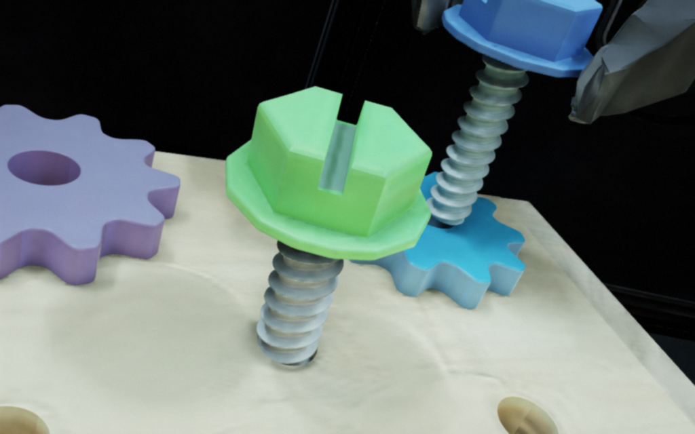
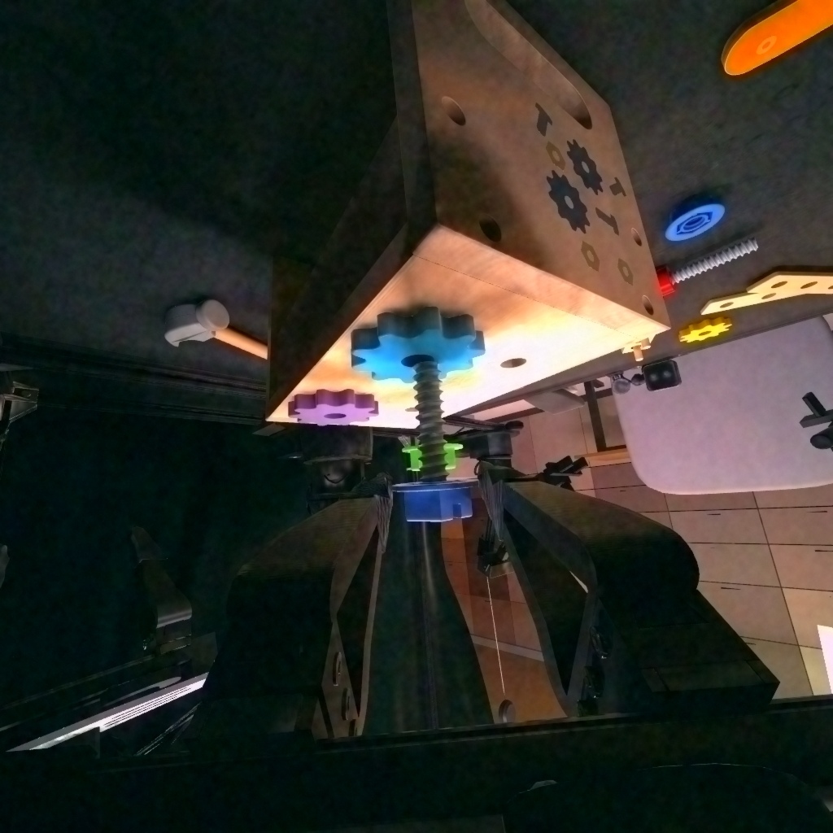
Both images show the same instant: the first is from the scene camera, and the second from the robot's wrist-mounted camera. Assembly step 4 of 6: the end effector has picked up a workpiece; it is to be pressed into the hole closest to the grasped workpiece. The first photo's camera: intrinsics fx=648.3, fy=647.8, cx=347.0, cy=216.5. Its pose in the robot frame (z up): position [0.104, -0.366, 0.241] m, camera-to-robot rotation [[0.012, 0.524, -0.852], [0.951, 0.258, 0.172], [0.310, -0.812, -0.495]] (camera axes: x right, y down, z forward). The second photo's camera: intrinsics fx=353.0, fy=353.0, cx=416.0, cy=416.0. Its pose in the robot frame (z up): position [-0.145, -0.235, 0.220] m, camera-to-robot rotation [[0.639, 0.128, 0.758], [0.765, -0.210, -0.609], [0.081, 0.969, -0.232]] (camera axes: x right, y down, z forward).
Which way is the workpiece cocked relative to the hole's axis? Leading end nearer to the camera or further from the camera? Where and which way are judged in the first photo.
further
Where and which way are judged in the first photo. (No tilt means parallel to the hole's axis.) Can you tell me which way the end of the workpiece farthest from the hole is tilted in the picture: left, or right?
Left
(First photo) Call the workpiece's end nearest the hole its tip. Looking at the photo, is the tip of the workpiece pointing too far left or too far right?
It's pointing too far right.
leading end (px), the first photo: (443, 213)
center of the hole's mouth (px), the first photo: (431, 213)
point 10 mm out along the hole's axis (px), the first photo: (446, 180)
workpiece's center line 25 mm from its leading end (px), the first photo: (478, 129)
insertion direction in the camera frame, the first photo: [-0.31, 0.81, 0.49]
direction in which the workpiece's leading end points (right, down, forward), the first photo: [-0.25, 0.80, 0.55]
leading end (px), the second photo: (425, 364)
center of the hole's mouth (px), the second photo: (417, 361)
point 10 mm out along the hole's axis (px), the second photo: (419, 384)
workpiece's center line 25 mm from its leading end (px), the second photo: (429, 425)
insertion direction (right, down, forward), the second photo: [-0.08, -0.97, 0.23]
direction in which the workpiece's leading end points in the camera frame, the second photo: [-0.07, -0.99, 0.15]
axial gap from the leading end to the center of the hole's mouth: 2 mm
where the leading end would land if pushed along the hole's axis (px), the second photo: (424, 360)
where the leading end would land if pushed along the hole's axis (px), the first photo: (441, 218)
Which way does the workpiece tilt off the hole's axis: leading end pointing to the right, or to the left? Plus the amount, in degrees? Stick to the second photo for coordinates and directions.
1° right
